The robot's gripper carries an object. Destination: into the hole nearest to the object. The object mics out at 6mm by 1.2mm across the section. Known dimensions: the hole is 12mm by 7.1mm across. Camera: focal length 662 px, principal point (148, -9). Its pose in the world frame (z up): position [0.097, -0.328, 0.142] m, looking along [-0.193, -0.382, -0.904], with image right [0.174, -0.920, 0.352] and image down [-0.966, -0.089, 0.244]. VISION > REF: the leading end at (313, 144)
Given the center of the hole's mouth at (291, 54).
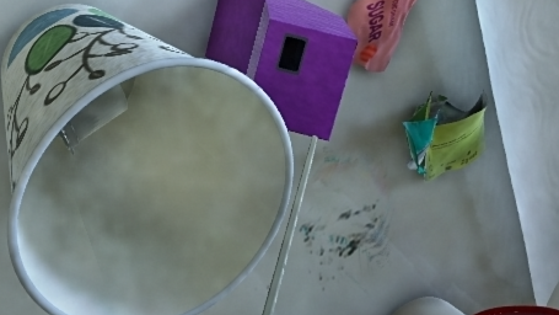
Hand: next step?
Tilt the object's tail end 10° to the right and 5° further from the camera, pivoting on its leading end. Roll it 4° clockwise, as seen from its tail end. Then guide it straight in.
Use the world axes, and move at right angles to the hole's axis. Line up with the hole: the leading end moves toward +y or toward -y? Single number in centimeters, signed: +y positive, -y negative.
0.0
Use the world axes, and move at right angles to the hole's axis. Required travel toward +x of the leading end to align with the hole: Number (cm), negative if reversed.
0.2
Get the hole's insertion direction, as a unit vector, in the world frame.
[0.00, -0.48, -0.88]
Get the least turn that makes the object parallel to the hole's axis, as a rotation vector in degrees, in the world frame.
[11, 0, 0]
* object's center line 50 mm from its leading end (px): (286, 246)
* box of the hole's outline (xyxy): [278, 36, 306, 72]
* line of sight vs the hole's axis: 16°
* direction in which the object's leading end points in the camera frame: [0.33, -0.14, 0.93]
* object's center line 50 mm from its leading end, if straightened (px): (344, 260)
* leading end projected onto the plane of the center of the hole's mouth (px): (290, 58)
